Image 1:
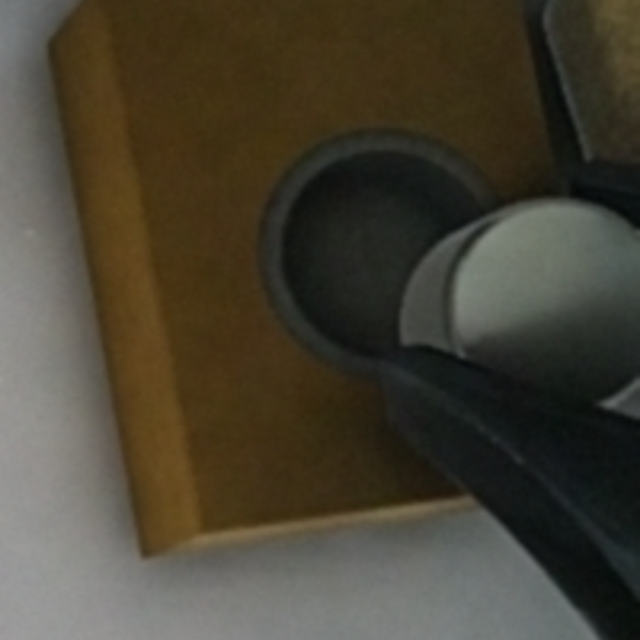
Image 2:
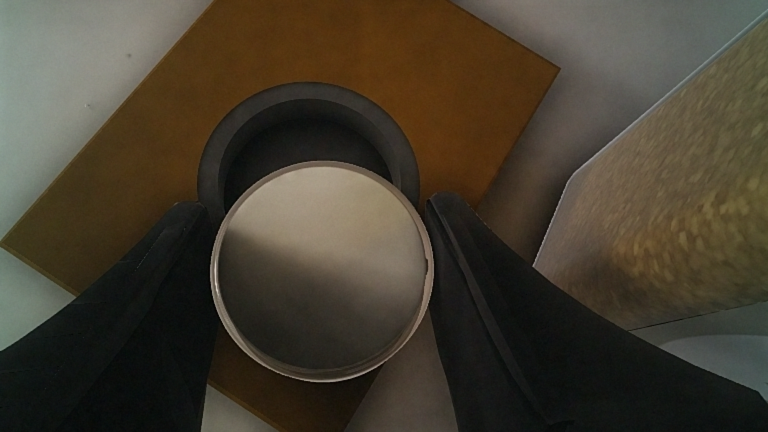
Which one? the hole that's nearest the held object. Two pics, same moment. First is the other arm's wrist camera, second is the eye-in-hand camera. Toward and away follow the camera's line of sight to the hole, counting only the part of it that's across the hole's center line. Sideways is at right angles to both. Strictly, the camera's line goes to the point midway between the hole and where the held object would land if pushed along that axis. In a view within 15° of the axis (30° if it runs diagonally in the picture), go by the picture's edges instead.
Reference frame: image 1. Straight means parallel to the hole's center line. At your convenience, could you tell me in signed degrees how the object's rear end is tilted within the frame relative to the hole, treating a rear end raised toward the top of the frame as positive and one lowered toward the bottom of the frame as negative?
-2°
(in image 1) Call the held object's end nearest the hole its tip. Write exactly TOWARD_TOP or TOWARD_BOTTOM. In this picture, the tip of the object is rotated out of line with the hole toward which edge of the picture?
TOWARD_TOP
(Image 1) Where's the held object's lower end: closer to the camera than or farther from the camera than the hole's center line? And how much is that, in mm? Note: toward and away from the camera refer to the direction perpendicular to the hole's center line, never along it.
8.2 mm farther
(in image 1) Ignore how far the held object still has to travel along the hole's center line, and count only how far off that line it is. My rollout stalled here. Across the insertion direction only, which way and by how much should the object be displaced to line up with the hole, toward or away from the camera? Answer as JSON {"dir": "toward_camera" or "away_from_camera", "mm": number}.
{"dir": "toward_camera", "mm": 8.2}
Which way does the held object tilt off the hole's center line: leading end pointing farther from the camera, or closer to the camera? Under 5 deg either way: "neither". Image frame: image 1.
neither
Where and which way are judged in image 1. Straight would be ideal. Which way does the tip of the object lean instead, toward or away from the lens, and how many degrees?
Away from the lens, 3°
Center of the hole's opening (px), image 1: (388, 254)
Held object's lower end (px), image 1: (509, 326)
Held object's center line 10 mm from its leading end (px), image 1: (539, 314)
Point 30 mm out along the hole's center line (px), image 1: (475, 201)
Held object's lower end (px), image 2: (325, 279)
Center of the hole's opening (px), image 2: (311, 180)
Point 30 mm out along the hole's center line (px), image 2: (313, 121)
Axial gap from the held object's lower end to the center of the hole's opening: 6.9 mm
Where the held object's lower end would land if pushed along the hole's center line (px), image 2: (324, 286)
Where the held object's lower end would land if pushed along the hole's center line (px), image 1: (488, 337)
